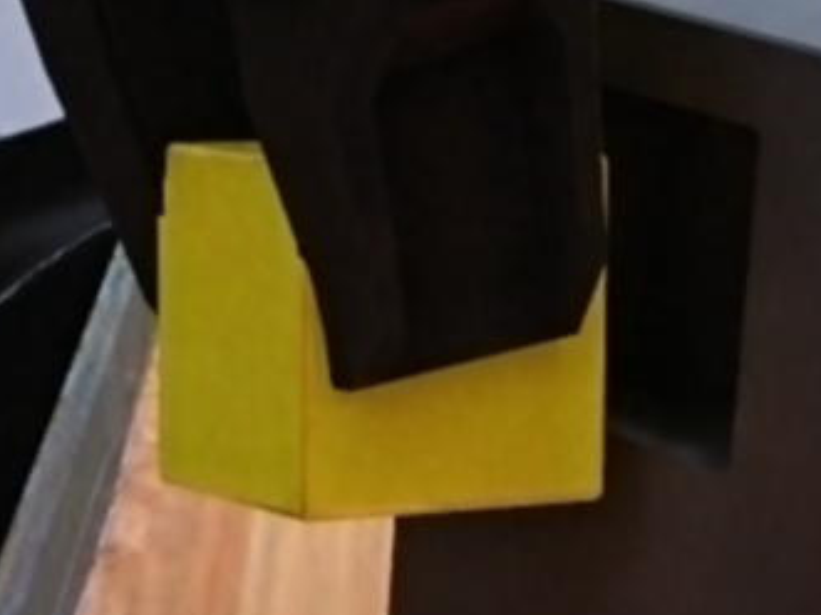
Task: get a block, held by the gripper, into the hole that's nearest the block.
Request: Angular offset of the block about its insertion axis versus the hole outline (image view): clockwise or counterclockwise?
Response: counterclockwise
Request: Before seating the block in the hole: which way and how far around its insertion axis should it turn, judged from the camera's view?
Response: clockwise 8°
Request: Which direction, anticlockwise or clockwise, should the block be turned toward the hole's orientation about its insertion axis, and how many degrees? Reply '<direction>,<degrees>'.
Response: clockwise,8
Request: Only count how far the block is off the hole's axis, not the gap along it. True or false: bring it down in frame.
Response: False
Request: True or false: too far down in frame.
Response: True
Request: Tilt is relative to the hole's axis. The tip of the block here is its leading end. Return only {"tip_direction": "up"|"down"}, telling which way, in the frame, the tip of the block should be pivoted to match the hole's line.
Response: {"tip_direction": "up"}
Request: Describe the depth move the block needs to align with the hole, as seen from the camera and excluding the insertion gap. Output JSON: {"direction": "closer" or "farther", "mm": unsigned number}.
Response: {"direction": "closer", "mm": 9}
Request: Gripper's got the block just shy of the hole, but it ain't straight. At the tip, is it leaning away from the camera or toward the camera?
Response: Toward
